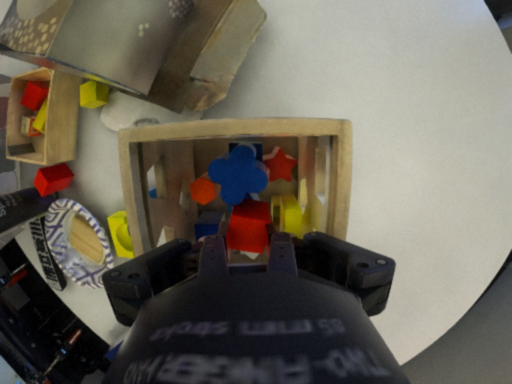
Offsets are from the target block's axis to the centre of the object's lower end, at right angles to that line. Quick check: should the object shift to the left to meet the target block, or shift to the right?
It should shift to the left.
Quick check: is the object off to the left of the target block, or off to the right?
It's off to the right.
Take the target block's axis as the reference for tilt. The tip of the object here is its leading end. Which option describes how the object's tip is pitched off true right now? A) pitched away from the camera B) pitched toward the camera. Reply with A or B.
B
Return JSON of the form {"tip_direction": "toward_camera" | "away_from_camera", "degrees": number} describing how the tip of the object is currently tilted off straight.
{"tip_direction": "toward_camera", "degrees": 5.8}
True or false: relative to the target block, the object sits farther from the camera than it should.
False
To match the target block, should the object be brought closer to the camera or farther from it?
Farther
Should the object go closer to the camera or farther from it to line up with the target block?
Farther
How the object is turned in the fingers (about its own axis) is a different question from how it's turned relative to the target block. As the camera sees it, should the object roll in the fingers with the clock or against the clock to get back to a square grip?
against the clock
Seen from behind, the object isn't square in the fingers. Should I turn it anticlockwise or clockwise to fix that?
anticlockwise
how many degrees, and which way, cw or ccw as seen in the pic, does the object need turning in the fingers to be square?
12.6° ccw
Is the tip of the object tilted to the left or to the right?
The tip is tilted to the left.
